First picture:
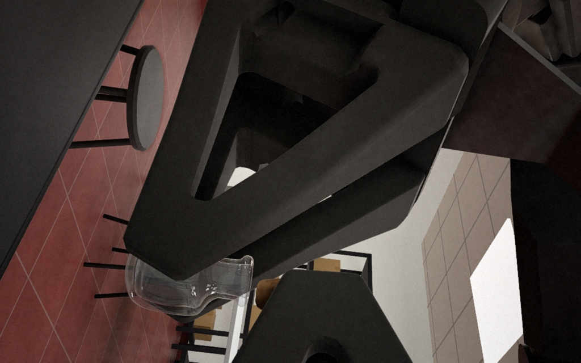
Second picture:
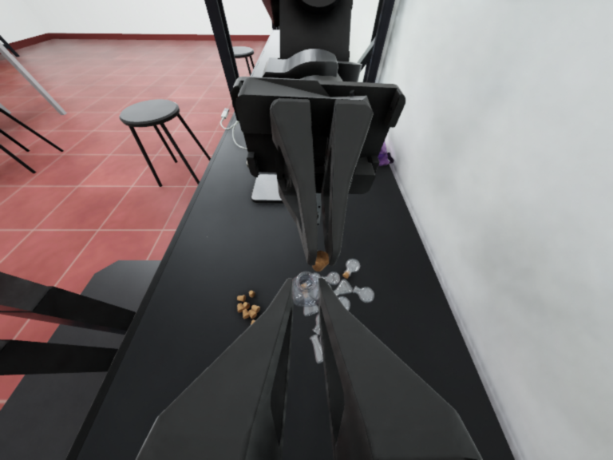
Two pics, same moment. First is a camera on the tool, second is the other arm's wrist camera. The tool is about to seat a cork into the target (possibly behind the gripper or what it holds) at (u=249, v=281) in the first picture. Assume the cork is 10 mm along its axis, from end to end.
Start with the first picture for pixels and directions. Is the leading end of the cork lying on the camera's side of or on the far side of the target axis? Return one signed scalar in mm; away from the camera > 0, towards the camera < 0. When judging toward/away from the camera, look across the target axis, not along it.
-8
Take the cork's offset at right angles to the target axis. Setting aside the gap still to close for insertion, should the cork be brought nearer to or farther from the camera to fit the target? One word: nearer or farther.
farther
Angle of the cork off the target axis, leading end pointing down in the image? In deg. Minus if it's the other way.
0
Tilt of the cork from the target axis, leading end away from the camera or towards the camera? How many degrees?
14 deg away
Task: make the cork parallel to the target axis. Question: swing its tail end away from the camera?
Yes
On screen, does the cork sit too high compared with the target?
No
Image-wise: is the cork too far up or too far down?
Too far down
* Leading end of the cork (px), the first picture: (257, 293)
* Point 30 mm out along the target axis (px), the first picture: (394, 298)
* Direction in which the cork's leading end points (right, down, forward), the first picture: [-0.97, -0.06, 0.22]
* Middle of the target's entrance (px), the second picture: (306, 280)
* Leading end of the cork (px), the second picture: (317, 267)
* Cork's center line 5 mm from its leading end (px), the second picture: (319, 262)
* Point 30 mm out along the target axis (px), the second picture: (306, 250)
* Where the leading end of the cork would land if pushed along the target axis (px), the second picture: (317, 269)
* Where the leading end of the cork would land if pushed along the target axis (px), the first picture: (246, 292)
